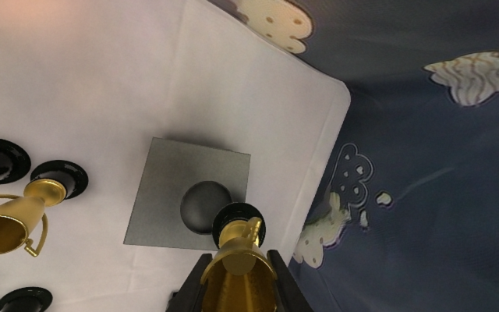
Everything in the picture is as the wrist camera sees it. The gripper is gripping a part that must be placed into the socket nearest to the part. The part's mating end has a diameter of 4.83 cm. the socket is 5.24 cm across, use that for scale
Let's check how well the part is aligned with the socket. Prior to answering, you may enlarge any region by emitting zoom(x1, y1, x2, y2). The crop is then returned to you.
zoom(90, 82, 320, 312)
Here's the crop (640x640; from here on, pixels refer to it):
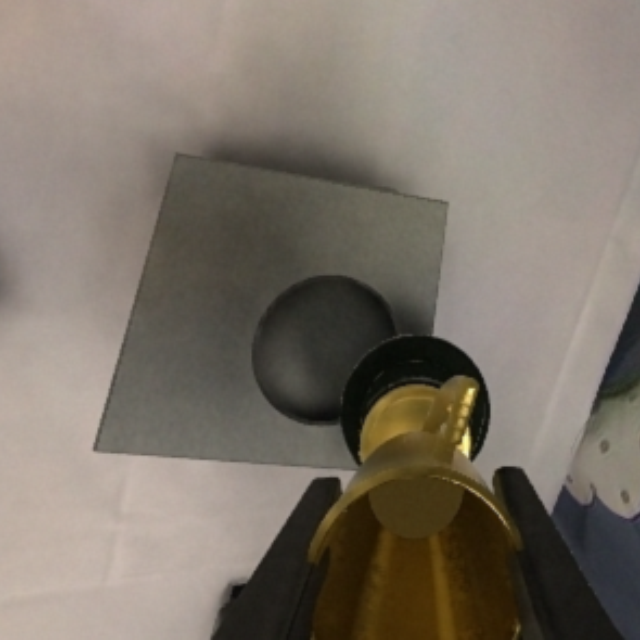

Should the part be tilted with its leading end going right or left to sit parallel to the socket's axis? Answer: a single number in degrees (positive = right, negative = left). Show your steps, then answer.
Leading end at (415, 410)
50 mm back along its center line: (416, 467)
If it were straight, that would be at (454, 441)
The difference has a component of 37.2 px left
At about 4.29 px/mm, that's 37.2 / 4.29 = 8.7 mm
Its rear end leans asin(8.7 / 50) = 10° that way, so its leading end points right
Answer: -10

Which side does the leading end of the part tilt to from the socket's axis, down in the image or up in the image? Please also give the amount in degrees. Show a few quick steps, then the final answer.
Leading end at (415, 410)
50 mm back along its center line: (416, 467)
If it were straight, that would be at (454, 441)
The difference has a component of 25.7 px down in the image
At about 4.78 px/mm, that's 25.7 / 4.78 = 5.4 mm
Its rear end leans asin(5.4 / 50) = 6° that way, so its leading end points up in the image
Answer: 6° up

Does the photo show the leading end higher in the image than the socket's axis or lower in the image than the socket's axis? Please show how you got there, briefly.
Leading end at (415, 410), socket at (329, 347)
Gap along the axis ≈ 21.4 mm
Pushed straight in, it lands at (405, 402)
Its miss has a component of 55.9 px down in the image
Scale that way ≈ 2.91 px/mm
Offset = 55.9 / 2.91 = 19.2 mm
Answer: lower

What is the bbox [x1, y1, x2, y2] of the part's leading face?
[340, 333, 490, 490]

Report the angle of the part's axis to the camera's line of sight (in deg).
14

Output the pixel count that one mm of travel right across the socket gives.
2.8

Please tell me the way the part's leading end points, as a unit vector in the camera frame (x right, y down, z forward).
[-0.06, 0.14, 0.99]

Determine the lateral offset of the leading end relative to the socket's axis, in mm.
33.9
